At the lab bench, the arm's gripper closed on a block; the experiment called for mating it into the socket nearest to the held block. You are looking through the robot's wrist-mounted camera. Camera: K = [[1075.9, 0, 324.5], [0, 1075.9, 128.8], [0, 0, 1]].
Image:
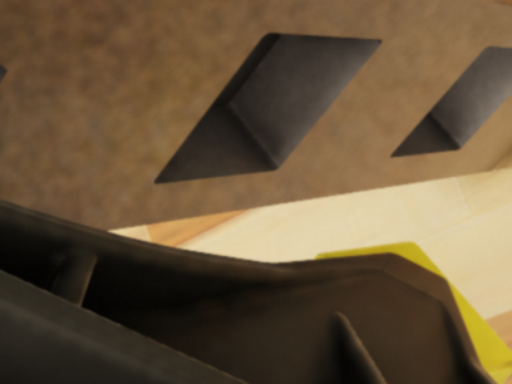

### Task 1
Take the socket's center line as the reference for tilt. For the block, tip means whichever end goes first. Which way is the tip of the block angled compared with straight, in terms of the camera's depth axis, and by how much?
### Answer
Away from the camera, 8°
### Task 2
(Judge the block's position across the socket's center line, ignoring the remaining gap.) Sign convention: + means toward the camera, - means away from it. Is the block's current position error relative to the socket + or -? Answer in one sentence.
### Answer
The error is -.
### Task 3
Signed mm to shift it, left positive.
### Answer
-13.7 mm
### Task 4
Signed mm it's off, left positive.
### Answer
13.7 mm
